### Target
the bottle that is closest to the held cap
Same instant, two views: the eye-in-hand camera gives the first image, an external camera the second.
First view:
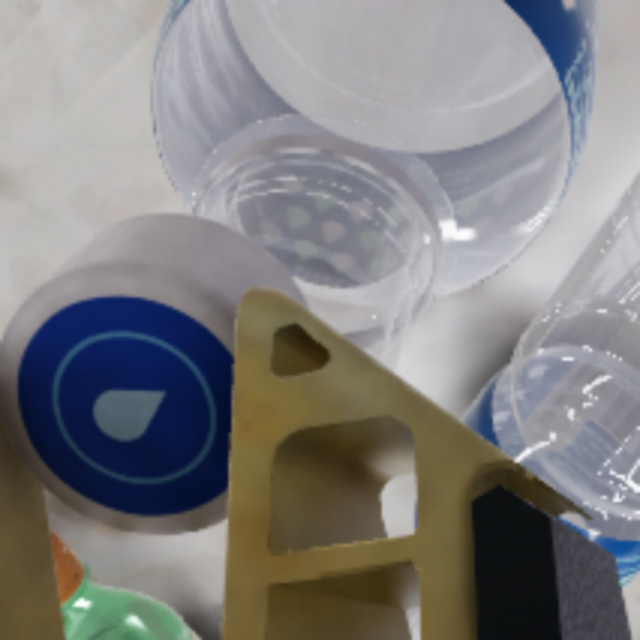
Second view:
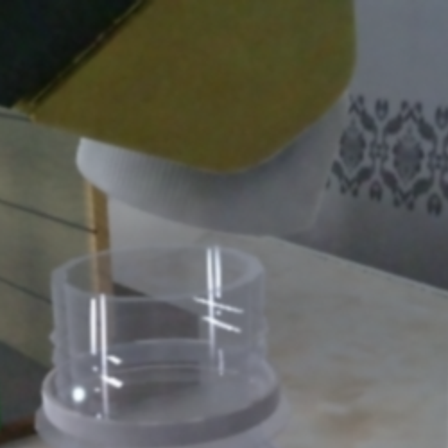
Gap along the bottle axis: 0.80 cm

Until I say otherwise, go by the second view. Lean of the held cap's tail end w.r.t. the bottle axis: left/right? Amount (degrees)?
15.5 deg right

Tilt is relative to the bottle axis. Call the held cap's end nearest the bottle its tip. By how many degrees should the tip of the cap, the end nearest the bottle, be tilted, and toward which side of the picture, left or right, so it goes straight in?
15.5° to the right
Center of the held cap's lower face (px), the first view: (178, 347)
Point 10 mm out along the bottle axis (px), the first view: (261, 390)

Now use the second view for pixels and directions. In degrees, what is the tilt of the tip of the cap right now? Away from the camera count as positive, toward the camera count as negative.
+6.1°

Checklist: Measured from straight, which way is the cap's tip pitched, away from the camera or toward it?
The tip is pitched 6.1° away from the camera.
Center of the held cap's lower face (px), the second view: (196, 187)
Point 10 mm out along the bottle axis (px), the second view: (152, 186)
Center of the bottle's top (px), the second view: (155, 269)
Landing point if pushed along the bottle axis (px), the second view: (198, 250)
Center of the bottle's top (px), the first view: (284, 330)

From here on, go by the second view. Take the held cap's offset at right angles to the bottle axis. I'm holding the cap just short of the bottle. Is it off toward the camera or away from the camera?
It's off away from the camera.

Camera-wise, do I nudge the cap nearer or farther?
nearer
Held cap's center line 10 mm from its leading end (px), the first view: (149, 387)
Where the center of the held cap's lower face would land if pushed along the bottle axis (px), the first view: (200, 302)
